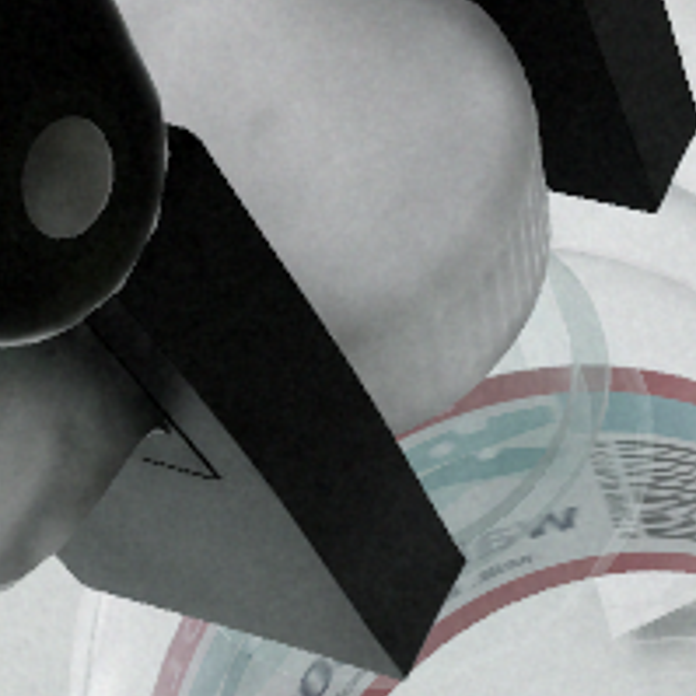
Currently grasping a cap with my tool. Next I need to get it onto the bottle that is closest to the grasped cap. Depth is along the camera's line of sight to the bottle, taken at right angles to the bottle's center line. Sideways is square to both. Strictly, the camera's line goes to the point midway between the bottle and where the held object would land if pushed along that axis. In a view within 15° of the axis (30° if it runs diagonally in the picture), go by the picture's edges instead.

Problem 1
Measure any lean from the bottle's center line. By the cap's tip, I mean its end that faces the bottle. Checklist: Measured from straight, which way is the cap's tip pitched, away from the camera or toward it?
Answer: The tip is pitched 9° away from the camera.
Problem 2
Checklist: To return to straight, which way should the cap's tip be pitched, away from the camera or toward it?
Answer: The tip should be pitched 9° toward the camera.
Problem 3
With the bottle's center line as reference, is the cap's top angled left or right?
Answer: right
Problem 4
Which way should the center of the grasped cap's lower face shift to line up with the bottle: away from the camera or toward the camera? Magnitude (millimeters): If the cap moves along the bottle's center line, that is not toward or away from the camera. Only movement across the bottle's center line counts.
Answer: 0 mm
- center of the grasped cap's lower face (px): (303, 240)
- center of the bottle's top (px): (381, 389)
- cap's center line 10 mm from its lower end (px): (273, 140)
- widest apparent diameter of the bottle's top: 468 px
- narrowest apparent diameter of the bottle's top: 357 px
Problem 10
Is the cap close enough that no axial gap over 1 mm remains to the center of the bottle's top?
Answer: no
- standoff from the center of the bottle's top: 16 mm
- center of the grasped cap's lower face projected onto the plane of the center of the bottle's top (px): (379, 388)
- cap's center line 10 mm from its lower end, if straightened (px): (245, 127)
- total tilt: 10°
